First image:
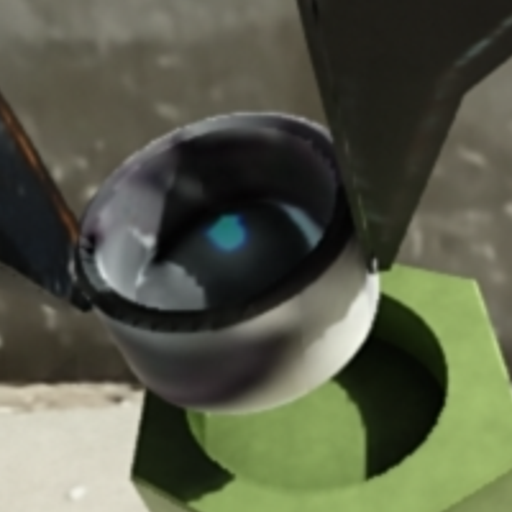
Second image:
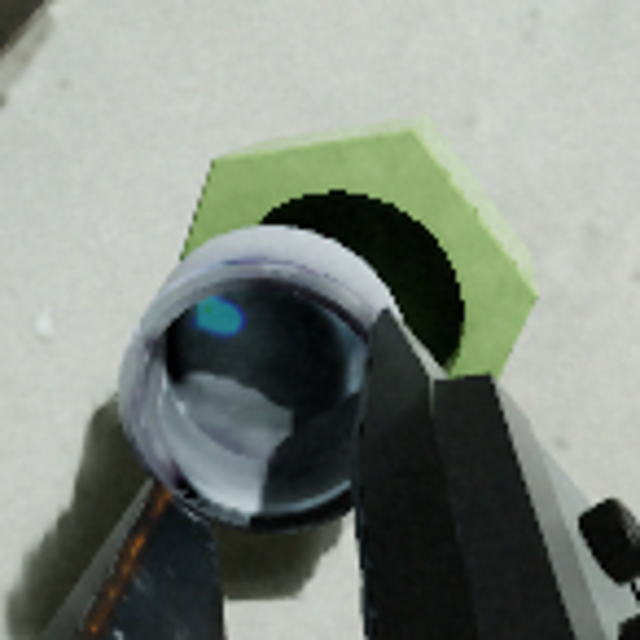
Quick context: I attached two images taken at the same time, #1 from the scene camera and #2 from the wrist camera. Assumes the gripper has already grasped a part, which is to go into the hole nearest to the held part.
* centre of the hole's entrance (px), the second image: (338, 319)
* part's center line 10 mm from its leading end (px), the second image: (266, 388)
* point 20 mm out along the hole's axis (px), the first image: (272, 246)
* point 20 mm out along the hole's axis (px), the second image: (312, 364)
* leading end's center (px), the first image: (244, 300)
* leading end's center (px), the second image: (276, 352)
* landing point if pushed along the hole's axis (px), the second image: (293, 329)

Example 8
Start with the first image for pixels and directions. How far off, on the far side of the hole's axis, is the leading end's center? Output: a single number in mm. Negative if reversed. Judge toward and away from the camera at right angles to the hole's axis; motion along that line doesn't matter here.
+3.5

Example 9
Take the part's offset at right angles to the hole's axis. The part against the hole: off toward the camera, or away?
away

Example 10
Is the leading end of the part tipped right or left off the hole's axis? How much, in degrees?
2° right

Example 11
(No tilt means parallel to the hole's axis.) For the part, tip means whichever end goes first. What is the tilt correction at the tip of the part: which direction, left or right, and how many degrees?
Left, 2°

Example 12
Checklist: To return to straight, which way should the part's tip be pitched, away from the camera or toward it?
The tip should be pitched 7° toward the camera.

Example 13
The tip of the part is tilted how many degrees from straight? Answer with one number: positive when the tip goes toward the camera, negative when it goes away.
-7°
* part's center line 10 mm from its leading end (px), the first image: (219, 243)
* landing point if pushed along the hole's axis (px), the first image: (264, 362)
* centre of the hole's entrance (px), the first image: (308, 373)

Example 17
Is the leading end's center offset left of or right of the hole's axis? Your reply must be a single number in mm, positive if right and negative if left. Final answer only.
-4.6
